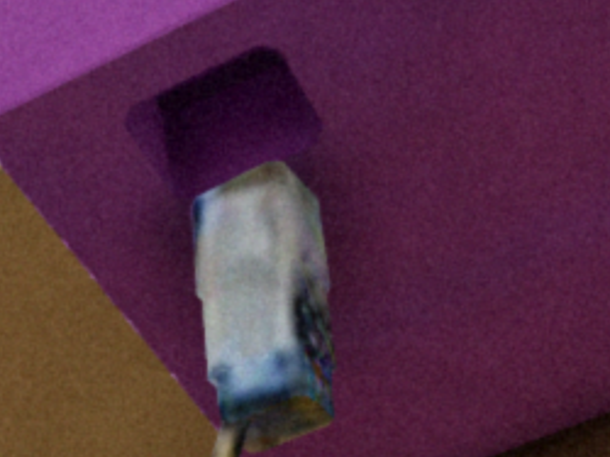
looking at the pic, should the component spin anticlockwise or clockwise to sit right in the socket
clockwise
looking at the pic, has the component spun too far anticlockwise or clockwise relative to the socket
anticlockwise
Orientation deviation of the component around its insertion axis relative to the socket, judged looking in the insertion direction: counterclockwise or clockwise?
counterclockwise
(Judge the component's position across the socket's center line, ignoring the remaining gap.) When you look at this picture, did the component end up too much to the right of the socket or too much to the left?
right
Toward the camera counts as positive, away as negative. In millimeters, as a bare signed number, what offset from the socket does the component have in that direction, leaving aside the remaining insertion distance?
-10
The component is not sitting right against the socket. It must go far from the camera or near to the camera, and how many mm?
Near to the camera, by 10 mm.
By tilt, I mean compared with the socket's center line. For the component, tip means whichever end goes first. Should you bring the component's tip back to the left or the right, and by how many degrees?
The left, 3.0°
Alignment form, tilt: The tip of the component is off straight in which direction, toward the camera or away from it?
The tip is off straight by 3.0° toward the camera.
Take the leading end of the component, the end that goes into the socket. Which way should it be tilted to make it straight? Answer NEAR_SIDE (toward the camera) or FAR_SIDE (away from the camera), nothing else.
FAR_SIDE
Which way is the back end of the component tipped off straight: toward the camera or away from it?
The back end is tipped away from the camera.
